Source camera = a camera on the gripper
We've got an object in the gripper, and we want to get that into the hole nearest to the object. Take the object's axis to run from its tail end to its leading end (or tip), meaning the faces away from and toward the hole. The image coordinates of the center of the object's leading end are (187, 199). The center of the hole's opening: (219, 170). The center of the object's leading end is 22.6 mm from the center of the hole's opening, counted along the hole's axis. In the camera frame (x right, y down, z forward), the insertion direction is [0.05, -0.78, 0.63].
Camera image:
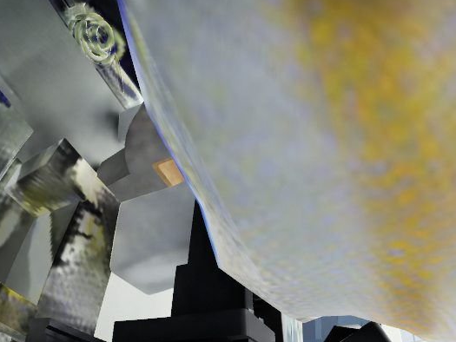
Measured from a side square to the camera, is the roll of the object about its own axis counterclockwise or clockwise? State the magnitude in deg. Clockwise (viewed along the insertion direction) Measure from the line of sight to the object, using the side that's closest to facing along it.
counterclockwise, 29.3 degrees
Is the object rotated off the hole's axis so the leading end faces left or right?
left
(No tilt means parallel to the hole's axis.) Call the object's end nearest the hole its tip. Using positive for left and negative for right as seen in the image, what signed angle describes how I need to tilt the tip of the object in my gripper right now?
-9.1°
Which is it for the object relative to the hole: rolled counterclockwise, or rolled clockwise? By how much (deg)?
clockwise, 2.6 degrees
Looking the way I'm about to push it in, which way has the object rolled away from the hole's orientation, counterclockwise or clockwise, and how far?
Clockwise, 2.6°.
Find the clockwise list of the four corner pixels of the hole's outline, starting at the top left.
(156, 164), (263, 130), (284, 177), (186, 202)
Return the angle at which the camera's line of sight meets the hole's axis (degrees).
43.0 degrees
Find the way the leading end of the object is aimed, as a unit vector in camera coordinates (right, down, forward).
[-0.10, -0.79, 0.60]
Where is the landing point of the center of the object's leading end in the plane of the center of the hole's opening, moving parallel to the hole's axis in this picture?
(194, 169)
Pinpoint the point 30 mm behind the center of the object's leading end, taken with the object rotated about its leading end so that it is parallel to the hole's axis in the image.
(175, 249)
